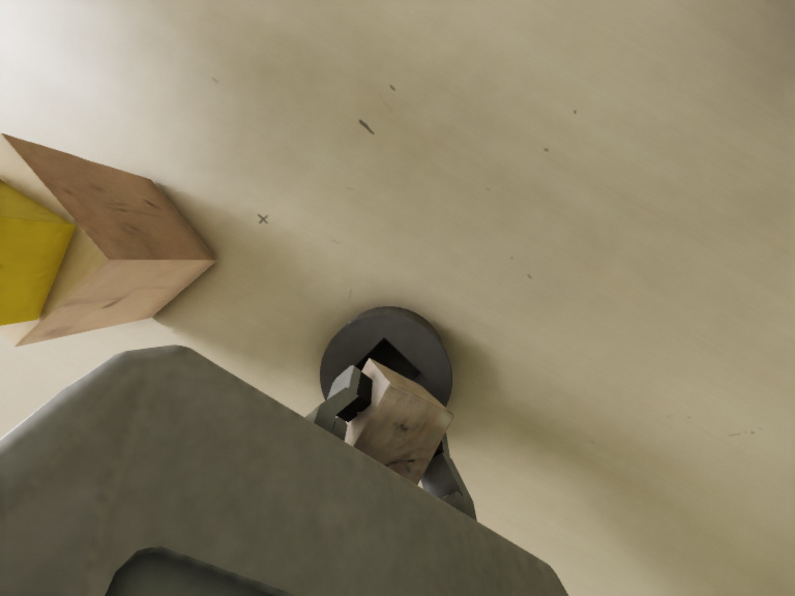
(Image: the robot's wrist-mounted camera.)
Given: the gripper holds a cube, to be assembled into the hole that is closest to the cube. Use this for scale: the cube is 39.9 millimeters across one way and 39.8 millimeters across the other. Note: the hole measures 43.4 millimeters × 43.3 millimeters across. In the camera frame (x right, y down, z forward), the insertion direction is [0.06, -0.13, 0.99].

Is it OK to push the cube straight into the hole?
No. Swing the cube's back end 21.3° left and 9.0° to the far side, pivoting on its leading end. Roll it 11.0° clockwise, as seen from its back end. Then slide it straight in.

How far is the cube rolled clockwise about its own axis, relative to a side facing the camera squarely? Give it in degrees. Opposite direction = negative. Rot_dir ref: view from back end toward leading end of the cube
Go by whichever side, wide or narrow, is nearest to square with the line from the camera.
-27.7

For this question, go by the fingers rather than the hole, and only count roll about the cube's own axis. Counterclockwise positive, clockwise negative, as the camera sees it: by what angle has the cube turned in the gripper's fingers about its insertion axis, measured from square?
7.8°

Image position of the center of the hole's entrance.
[385, 379]

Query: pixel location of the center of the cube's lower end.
[379, 401]

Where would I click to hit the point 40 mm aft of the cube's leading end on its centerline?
[402, 438]

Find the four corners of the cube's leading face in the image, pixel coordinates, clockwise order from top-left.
[368, 357], [421, 385], [389, 443], [332, 419]

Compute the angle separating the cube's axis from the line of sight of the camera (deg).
29.0°

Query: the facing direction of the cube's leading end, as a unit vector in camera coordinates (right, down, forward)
[-0.33, -0.07, 0.94]

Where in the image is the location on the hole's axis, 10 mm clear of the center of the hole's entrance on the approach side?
[383, 385]

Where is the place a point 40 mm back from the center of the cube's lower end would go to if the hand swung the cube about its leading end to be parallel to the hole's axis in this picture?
[368, 446]

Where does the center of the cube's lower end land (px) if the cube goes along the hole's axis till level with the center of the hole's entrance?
[384, 380]
